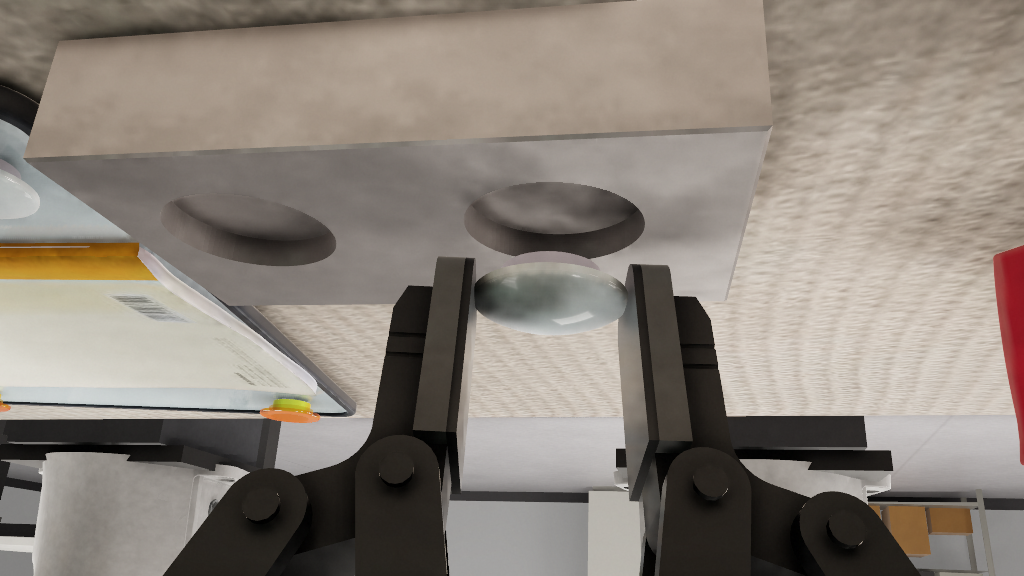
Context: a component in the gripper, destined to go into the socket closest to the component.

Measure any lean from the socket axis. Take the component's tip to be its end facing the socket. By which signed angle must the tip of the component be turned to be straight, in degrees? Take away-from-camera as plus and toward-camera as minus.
-3°

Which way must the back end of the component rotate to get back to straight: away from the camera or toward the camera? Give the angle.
Away from the camera, 3°

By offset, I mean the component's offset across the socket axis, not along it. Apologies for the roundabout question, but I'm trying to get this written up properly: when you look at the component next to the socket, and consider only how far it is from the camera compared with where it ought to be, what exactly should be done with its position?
Move it closer to the camera

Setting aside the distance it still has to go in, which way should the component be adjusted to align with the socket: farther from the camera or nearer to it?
Nearer
